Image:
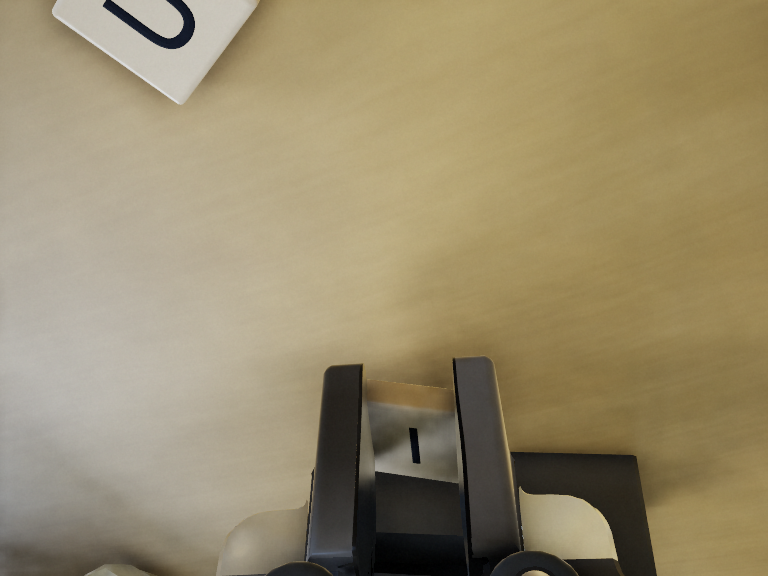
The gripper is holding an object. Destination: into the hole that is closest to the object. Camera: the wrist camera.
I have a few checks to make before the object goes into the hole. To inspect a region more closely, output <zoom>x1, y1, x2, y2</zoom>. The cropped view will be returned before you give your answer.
<zoom>270, 306, 540, 576</zoom>
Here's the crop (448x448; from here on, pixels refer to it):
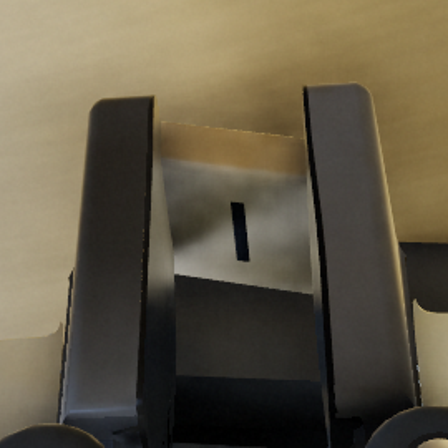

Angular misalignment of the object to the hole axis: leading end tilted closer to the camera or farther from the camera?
closer

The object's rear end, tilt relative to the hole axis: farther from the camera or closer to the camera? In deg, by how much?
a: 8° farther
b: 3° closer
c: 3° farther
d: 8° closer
c

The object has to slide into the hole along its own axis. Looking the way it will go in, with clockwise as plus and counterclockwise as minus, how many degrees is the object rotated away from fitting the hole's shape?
+8°

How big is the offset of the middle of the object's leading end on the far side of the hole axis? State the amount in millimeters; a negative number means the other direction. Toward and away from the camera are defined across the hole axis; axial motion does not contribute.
10

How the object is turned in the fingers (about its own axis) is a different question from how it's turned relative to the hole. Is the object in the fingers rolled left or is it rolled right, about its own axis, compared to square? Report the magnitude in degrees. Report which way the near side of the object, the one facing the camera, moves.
14° left

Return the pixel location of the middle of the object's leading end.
(251, 265)

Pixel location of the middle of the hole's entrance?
(235, 411)

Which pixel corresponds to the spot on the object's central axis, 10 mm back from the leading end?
(246, 207)

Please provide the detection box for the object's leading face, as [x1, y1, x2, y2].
[162, 232, 340, 300]

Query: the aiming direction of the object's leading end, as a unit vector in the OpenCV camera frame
[0.09, 0.77, 0.63]

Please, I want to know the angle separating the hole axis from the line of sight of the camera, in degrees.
29

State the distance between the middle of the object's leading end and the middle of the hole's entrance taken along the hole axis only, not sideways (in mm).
13

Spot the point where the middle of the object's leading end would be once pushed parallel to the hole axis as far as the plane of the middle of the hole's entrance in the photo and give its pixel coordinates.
(257, 327)

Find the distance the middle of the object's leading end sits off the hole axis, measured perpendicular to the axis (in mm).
11
